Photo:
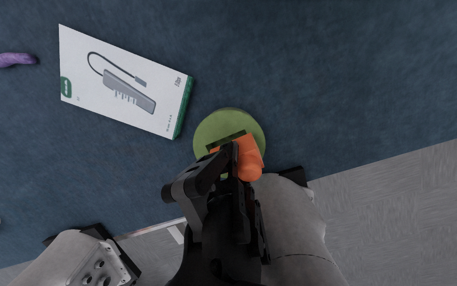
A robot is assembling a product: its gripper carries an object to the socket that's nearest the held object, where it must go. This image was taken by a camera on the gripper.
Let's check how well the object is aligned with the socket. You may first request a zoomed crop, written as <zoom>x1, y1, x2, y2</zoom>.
<zoom>190, 100, 300, 210</zoom>
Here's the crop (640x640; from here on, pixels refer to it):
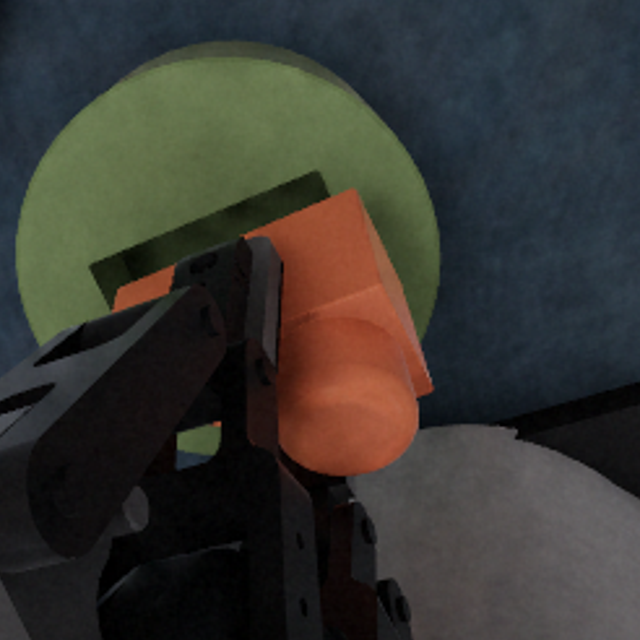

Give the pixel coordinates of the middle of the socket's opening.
(226, 274)

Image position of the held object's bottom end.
(258, 286)

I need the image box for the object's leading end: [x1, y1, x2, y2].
[114, 185, 402, 373]

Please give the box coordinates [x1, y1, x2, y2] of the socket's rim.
[86, 168, 366, 370]

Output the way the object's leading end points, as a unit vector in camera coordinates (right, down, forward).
[0.01, -0.55, 0.84]

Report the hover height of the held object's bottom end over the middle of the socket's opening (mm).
14

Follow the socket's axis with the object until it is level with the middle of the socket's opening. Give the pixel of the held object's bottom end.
(257, 267)

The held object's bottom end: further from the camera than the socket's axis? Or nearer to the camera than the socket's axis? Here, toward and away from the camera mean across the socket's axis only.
Nearer

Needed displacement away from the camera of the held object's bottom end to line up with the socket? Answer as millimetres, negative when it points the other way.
2

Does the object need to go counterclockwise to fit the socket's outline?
No

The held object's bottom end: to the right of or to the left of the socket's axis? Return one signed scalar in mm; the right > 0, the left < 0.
8

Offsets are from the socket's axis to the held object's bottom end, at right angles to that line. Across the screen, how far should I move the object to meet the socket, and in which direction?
8 mm to the left

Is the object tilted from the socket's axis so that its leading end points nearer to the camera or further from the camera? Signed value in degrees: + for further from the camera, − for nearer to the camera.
-14

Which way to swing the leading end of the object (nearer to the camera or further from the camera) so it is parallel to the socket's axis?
Further

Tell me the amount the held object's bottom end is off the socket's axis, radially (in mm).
9
